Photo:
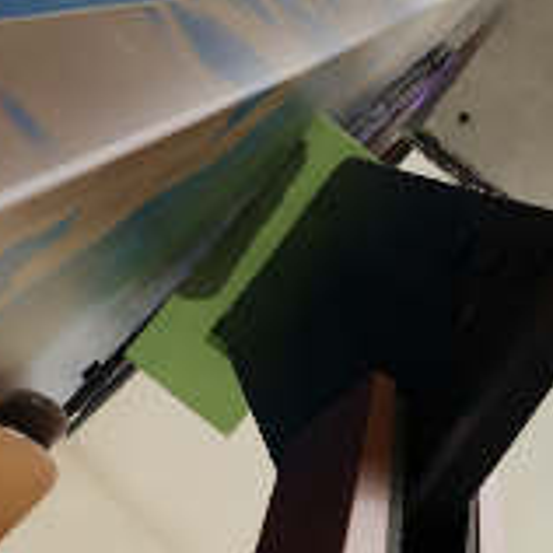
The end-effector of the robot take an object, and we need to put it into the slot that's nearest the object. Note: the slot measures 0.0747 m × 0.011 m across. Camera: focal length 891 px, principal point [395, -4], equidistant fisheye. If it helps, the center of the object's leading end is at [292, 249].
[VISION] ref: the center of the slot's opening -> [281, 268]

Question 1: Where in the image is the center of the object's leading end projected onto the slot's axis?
[281, 269]

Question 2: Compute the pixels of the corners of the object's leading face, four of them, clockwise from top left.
[335, 165], [358, 183], [249, 332], [224, 315]

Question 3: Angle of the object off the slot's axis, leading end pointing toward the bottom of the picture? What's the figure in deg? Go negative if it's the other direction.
-9.0

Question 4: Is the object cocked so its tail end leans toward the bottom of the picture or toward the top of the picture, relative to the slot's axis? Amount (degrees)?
Down, 9.0 degrees

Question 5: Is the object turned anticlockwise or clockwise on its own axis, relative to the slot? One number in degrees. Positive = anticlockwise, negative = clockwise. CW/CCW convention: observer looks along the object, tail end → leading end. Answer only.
2.6

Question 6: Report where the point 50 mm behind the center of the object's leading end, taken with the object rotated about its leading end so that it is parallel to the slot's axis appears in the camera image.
[296, 252]

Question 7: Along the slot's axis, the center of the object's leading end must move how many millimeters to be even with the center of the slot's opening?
Unclear from nearly end-on: probably 0 to 31 mm. A side view would settle it.

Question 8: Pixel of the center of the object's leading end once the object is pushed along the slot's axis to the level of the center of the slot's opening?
[291, 249]

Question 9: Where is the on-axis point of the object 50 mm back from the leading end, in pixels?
[324, 280]

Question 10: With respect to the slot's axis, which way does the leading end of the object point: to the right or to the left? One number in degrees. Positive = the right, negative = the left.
-9.3

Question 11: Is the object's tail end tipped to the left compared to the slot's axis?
No

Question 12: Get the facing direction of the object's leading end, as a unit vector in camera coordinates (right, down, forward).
[-0.29, 0.10, 0.95]

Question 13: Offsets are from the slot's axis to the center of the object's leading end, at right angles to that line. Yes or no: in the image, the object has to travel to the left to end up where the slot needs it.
Yes

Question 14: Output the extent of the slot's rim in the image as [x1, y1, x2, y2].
[202, 176, 358, 359]

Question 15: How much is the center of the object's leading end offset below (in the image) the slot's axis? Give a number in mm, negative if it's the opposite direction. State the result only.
-6.8
